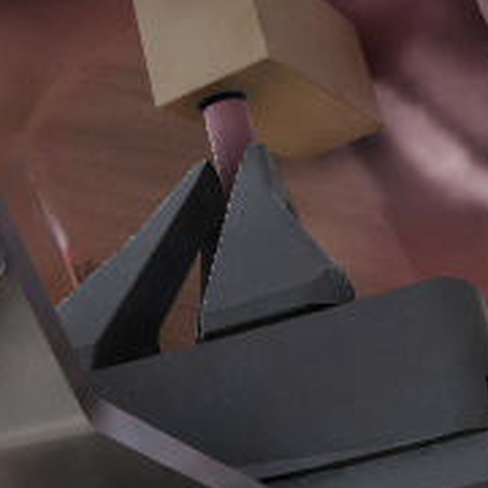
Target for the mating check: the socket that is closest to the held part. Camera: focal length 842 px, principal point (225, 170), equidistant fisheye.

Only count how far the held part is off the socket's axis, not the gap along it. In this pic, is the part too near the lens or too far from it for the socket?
Too near
